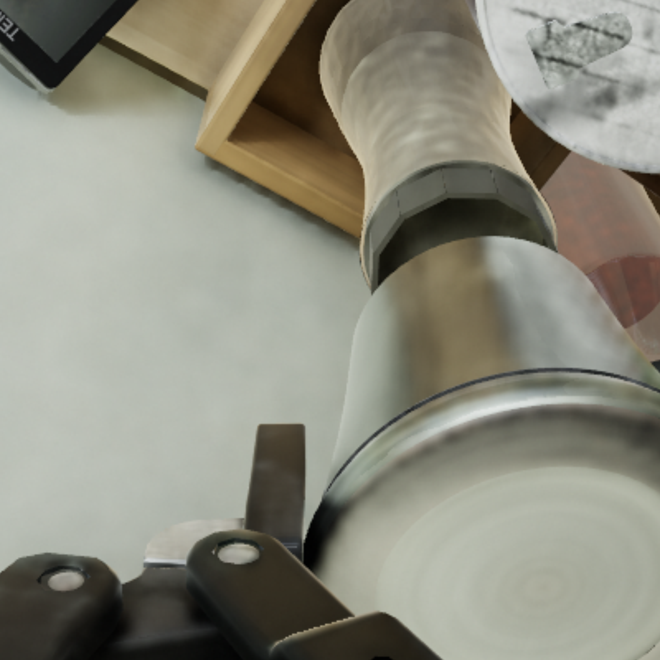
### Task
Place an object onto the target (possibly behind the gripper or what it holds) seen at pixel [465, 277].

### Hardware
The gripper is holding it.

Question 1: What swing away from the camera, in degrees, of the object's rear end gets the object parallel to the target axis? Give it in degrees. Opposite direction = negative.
2
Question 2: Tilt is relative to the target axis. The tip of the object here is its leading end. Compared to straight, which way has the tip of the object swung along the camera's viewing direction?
Away from the camera
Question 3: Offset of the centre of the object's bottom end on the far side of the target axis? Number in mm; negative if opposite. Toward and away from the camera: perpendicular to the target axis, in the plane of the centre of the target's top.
-14
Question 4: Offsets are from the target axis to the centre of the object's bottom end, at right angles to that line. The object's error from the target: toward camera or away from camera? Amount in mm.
Toward camera, 14 mm.
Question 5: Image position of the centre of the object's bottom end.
(482,354)
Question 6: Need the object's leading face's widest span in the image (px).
261 px
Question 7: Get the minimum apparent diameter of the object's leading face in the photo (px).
219 px
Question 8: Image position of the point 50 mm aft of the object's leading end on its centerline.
(526,539)
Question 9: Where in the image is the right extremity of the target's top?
(559,256)
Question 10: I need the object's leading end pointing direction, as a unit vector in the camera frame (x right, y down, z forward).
[0.03, -0.56, 0.83]
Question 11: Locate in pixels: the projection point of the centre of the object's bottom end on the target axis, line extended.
(495,412)
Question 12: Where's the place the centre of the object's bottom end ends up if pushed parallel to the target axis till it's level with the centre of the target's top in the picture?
(453,224)
